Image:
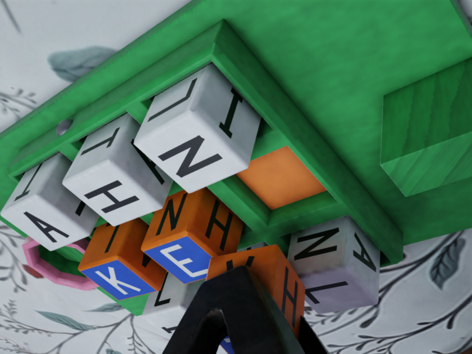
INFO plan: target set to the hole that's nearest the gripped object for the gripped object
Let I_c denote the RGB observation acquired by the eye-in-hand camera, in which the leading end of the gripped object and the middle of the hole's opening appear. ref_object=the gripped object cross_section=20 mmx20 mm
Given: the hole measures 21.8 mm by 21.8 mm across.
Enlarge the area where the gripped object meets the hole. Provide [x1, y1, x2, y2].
[130, 80, 360, 310]
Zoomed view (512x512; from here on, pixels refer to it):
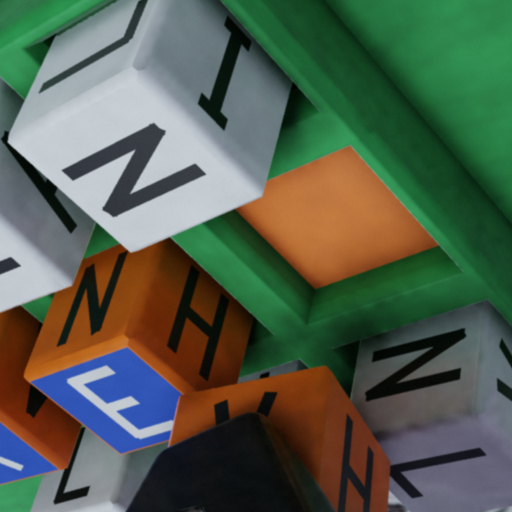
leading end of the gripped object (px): (285, 425)
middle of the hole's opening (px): (327, 243)
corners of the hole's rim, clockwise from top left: (194, 213), (349, 147), (461, 272), (307, 323)
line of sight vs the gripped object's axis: 54°
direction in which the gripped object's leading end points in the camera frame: [0.14, -0.69, 0.71]
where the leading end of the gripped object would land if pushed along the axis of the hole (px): (309, 312)

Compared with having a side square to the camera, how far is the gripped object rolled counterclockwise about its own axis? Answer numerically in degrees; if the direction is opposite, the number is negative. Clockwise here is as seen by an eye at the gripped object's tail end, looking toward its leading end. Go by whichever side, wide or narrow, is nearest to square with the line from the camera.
+30

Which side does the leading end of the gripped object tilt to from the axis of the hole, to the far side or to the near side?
far side

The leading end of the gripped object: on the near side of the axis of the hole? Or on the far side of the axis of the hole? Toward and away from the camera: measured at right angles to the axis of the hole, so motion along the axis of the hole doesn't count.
far side

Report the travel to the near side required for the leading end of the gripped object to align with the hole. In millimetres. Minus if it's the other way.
+14.1

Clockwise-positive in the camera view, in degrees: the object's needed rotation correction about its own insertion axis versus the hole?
-12°

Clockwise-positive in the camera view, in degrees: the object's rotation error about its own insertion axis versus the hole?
12°

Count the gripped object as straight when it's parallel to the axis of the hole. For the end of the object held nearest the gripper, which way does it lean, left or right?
right

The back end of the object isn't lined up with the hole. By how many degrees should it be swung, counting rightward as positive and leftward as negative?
-3°
